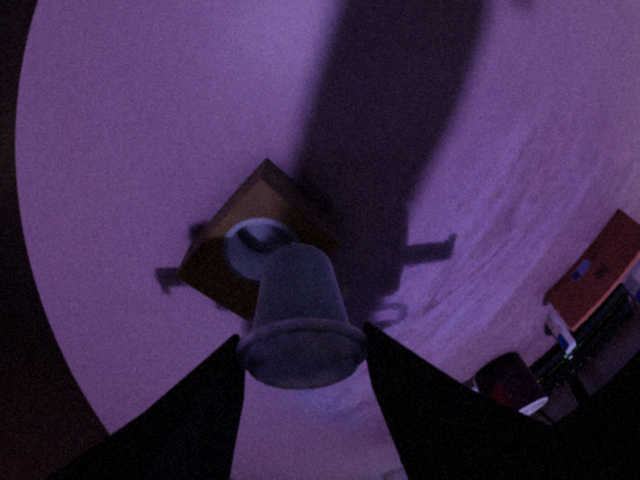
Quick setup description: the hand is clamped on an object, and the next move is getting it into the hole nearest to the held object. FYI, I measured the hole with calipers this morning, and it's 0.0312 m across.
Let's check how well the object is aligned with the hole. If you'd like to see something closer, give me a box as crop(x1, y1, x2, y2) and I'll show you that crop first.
crop(110, 150, 440, 480)
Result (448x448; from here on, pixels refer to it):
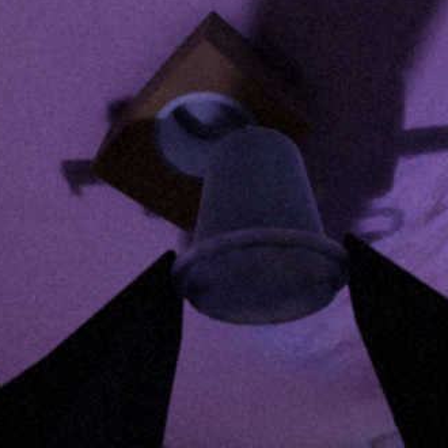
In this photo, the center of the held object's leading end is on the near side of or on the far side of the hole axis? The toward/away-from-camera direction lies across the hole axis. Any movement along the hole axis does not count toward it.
Near side
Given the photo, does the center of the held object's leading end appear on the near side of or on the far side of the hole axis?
Near side
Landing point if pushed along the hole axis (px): (253, 123)
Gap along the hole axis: 17 mm
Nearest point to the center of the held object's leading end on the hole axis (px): (201, 178)
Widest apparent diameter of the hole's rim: 96 px
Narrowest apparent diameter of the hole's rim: 78 px
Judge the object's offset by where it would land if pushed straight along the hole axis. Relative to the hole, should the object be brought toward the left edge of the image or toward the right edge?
It should be brought toward the left edge.
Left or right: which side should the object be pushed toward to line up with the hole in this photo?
left
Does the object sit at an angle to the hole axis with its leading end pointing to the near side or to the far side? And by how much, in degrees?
Near side, 7 degrees
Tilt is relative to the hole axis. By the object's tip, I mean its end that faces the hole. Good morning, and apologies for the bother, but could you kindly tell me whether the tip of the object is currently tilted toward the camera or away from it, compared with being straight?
Toward
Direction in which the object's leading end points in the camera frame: [-0.09, -0.65, 0.76]
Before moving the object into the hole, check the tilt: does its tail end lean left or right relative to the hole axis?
Right
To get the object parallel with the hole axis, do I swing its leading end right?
Yes
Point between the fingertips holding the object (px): (260, 253)
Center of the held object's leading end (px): (254, 158)
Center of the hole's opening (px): (206, 141)
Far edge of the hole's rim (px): (206, 178)
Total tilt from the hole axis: 7 degrees
